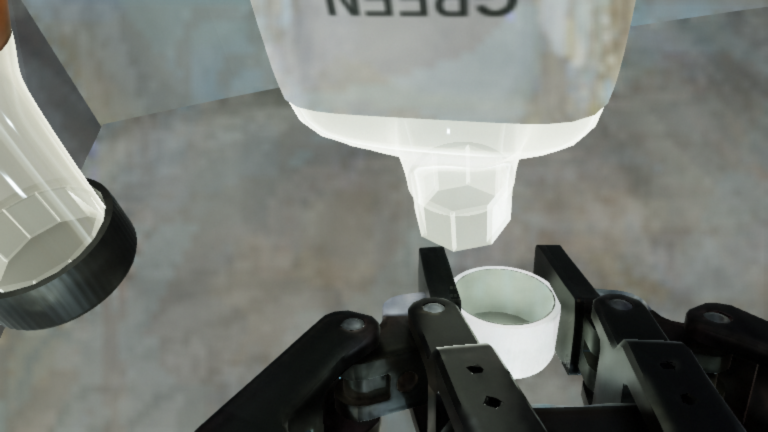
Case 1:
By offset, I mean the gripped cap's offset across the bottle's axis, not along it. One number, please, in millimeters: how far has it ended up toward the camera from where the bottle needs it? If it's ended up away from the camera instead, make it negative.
+12 mm

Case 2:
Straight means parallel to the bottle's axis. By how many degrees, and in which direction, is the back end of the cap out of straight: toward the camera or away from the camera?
22°, toward the camera

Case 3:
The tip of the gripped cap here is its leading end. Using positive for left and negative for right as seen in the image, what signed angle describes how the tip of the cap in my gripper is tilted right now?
-3°

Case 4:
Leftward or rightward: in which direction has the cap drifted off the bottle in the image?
Rightward
